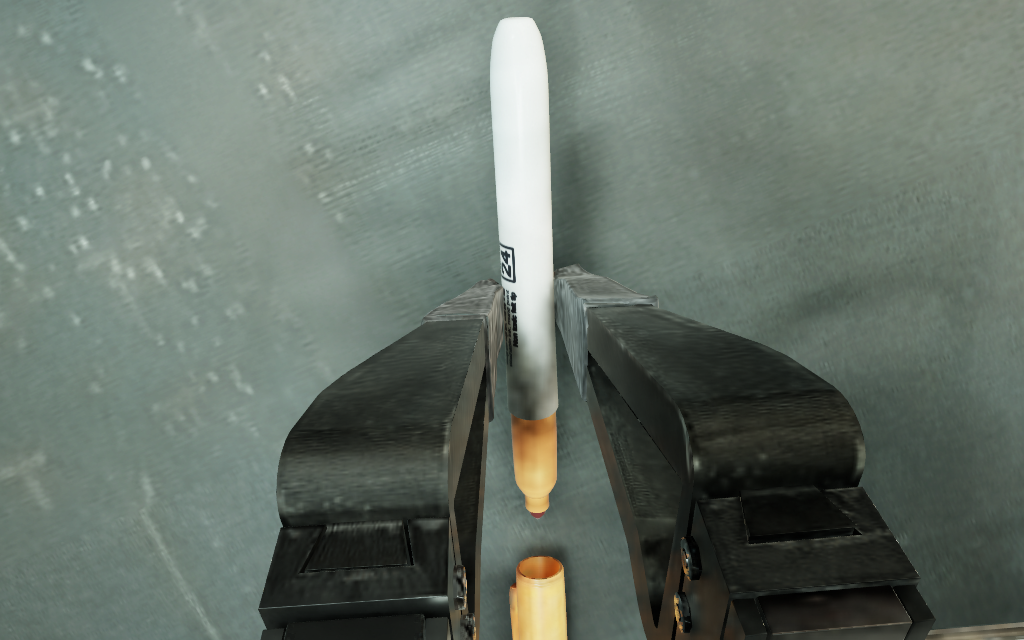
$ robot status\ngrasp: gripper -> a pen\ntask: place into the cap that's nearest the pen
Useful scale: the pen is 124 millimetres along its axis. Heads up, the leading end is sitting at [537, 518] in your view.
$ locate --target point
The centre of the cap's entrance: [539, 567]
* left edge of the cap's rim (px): [519, 568]
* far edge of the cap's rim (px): [539, 556]
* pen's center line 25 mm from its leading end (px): [534, 444]
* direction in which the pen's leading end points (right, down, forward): [0.05, 0.89, 0.46]
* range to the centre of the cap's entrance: 19.2 cm
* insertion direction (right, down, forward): [0.05, 0.99, 0.15]
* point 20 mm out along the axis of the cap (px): [536, 498]
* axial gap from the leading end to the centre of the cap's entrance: 14.5 mm
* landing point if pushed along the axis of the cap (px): [540, 567]
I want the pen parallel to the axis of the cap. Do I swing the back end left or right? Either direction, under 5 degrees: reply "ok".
ok
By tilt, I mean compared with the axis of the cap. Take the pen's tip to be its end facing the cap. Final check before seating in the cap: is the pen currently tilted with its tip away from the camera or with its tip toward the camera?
It is tilted with its tip 18° away from the camera.
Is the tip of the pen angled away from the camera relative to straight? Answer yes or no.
yes
